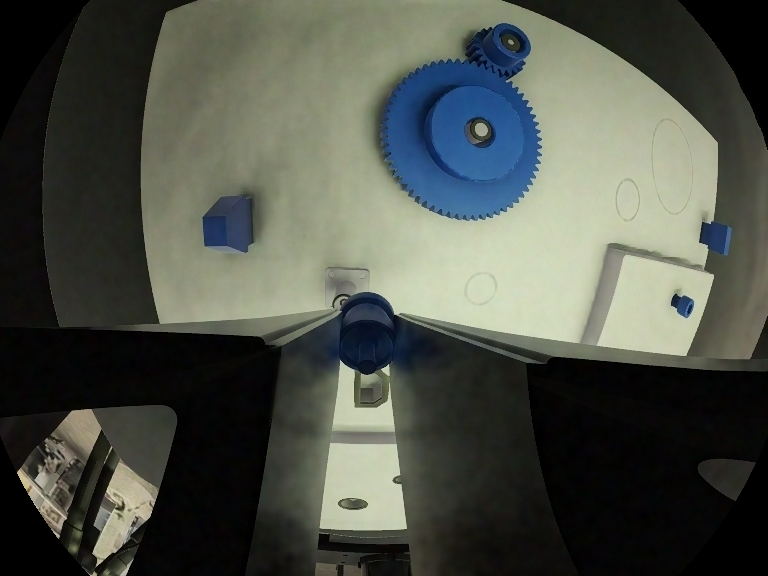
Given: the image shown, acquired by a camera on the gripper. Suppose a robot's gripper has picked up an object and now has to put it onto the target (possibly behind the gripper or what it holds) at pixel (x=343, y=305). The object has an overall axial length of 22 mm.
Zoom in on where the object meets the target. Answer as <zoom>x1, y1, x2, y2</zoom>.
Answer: <zoom>280, 210, 470, 400</zoom>
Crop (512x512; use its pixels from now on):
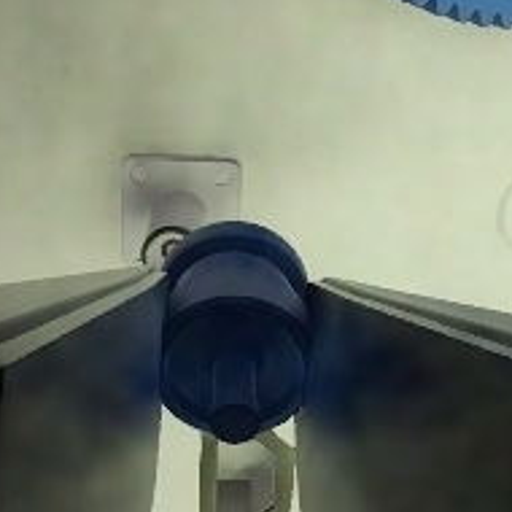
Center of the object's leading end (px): (233, 288)
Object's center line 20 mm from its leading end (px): (235, 406)
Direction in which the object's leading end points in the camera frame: [-0.06, -0.35, 0.94]
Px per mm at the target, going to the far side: 7.0
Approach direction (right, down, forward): [-0.06, -0.35, 0.94]
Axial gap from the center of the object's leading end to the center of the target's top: 24.2 mm
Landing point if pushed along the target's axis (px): (232, 204)
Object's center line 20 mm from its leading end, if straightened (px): (234, 405)

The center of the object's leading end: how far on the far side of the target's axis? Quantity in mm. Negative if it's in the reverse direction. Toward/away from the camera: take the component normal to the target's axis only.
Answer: -8.1
